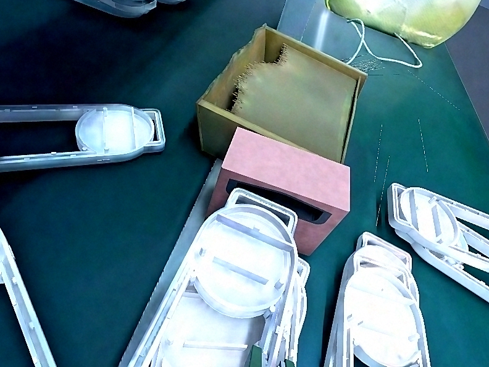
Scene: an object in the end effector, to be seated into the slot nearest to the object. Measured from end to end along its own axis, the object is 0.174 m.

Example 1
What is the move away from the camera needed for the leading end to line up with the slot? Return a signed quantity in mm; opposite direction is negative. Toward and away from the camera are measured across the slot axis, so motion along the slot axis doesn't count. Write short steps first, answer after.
Leading end at (265, 203), slot at (278, 201)
Gap along the axis ≈ 5.7 mm
Pushed straight in, it lands at (266, 196)
Its miss has a component of 2.2 px towards the camera
Scale that way ≈ 0.84 px/mm
Offset = 2.2 / 0.84 = 2.6 mm
Final answer: 2.6
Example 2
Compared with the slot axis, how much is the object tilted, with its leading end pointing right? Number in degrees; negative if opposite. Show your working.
Leading end at (265, 203)
50 mm back along its center line: (240, 270)
If it were straight, that would be at (248, 273)
The difference has a component of 8.5 px left
At about 1.72 px/mm, that's 8.5 / 1.72 = 4.9 mm
Its tail end leans asin(4.9 / 50) = 6° that way, so its leading end points right
Final answer: 6
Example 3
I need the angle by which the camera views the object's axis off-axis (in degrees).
54°
